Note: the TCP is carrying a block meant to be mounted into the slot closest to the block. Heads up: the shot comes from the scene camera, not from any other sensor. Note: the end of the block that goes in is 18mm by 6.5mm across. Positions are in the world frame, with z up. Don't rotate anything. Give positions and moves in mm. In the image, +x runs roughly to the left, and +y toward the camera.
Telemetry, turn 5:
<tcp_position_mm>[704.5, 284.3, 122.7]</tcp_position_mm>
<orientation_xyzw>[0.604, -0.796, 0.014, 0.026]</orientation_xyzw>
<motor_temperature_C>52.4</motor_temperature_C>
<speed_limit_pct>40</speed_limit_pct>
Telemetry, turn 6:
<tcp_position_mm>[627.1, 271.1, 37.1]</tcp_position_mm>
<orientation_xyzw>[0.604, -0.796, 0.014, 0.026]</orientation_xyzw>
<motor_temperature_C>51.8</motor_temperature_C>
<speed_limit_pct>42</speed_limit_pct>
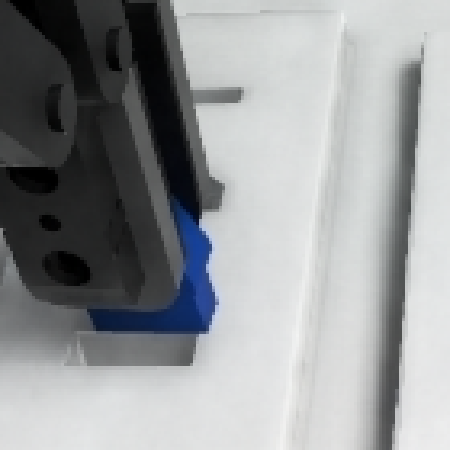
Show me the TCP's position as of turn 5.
[704.5, 284.3, 122.7]
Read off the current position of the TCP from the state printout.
[627.1, 271.1, 37.1]
